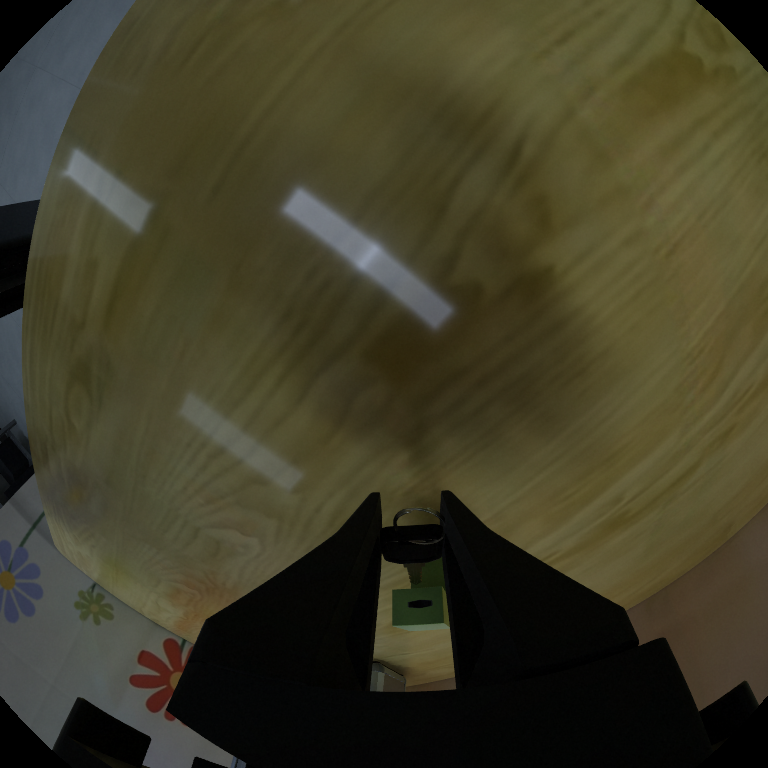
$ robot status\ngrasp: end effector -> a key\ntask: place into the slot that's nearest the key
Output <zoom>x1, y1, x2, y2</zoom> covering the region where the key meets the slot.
<zoom>350, 550, 450, 650</zoom>
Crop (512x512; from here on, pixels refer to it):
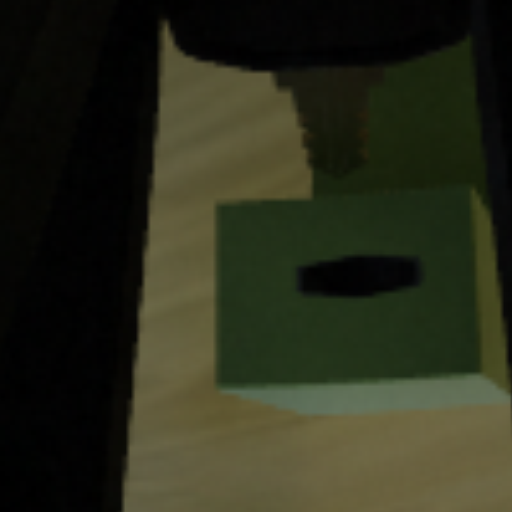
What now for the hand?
Swing the key's tail end 7° to the left and 11° toward the bottom of the picture, pivoting on its leading end. Shift the key 1 mm to the right and 9 mm toward the bottom of the picture. Then slide it straight in.
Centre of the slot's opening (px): [358, 276]
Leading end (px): [338, 170]
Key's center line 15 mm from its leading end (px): [331, 96]
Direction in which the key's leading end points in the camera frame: [0.11, 0.83, 0.55]
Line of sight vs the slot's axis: 11°
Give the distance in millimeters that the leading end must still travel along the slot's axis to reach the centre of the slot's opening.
Unclear when looking along the axis: probably 0 to 12 mm. A side view would help.
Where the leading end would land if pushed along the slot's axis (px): [344, 176]
